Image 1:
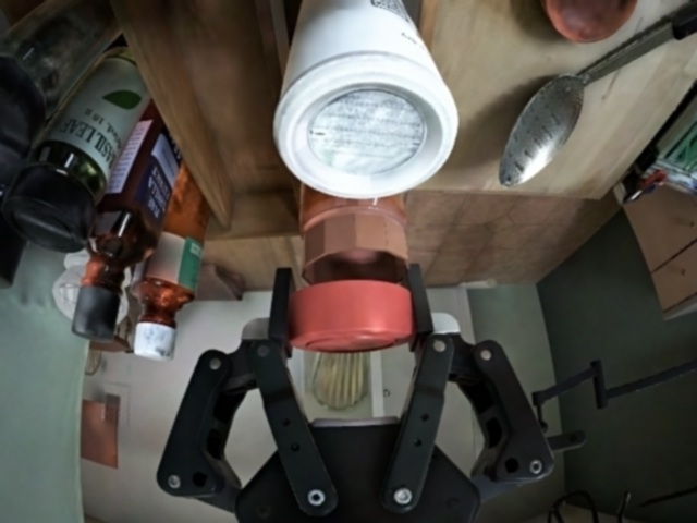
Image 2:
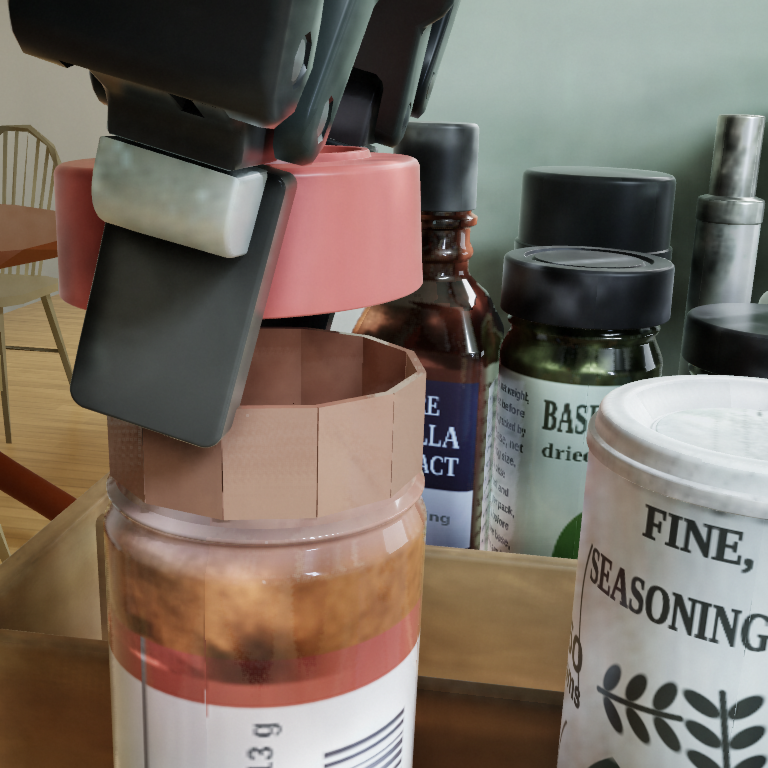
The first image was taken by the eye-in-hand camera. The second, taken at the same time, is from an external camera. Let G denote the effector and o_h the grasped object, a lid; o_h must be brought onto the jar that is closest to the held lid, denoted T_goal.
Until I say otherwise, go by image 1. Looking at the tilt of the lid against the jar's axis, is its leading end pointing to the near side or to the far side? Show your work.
If it were straight, the lid would be seen about 71° from end-on
It's seen about 73° from end-on
Its back end leans 73 - 71 = 2° to the far side, so its leading end points to the near side
Answer: Near side
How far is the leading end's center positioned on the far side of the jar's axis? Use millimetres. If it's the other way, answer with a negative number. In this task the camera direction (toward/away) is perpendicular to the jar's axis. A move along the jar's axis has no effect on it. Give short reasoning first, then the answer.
Image 1: leading end at (349, 301), jar at (356, 274)
Image 2: leading end at (245, 284), jar at (267, 361)
Let g be the gap along the axis, d the offset away from image 1's camera, and s the offset to the right in image 1
s ≈ -3.7 mm
In image 1 it looks 12.3 mm out along the axis: 0.91 g + 0.41 d + 0.01 s = 12.3
In image 2 it looks -3.5 mm across the axis (right is positive): -0.97 d - 0.24 s = -3.5
Solving: g = 11.5 mm, d = 4.5 mm
Answer: 4.5
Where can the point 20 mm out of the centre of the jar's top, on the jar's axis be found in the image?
(358, 316)
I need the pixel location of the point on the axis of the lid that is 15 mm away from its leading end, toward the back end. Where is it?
(350, 334)
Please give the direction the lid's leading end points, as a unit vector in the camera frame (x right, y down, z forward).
[-0.04, -0.91, 0.41]
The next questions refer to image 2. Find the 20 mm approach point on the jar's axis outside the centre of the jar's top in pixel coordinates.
(267, 234)
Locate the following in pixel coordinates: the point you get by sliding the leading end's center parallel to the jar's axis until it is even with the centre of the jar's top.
(245, 353)
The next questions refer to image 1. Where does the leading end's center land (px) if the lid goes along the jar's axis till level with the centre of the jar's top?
(348, 278)
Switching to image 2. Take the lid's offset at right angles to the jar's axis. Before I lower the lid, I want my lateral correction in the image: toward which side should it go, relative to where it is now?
The right.
